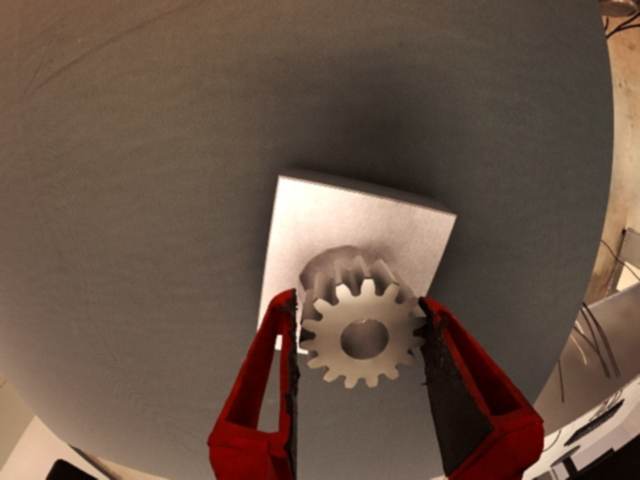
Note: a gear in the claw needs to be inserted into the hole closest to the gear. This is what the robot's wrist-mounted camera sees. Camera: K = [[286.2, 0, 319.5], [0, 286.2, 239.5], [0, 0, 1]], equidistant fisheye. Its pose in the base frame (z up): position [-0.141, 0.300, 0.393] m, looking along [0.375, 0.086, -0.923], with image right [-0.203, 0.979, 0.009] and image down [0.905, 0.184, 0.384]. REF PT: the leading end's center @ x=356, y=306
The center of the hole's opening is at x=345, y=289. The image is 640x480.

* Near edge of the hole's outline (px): x=337, y=245
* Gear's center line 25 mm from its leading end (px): x=364, y=339
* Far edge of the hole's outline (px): x=352, y=325
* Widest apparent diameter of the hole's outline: 95 px
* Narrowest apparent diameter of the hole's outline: 80 px
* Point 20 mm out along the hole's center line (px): x=349, y=314
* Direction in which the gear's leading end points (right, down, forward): [0.02, -0.20, 0.98]
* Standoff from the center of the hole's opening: 0.0213 m
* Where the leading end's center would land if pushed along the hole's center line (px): x=351, y=279

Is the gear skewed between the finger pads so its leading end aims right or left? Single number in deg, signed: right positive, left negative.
0

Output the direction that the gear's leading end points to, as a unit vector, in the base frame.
[0.18, 0.06, -0.98]

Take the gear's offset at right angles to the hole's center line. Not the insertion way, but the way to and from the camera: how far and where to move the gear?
4.5 mm farther from the camera

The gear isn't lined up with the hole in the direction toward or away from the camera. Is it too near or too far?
Too near

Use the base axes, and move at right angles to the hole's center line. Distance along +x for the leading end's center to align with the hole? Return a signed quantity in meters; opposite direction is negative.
+0.0055

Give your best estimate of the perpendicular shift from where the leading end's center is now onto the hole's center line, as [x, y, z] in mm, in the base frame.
[5.5, -1.4, 0.0]

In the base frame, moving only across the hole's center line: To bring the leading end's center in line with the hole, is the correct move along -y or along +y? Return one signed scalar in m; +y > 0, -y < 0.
-0.0014

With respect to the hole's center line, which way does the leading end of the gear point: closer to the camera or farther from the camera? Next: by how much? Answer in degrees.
Farther, 11°

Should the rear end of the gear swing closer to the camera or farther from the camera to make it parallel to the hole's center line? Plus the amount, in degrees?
Farther, 11°

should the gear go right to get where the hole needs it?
no
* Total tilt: 11°
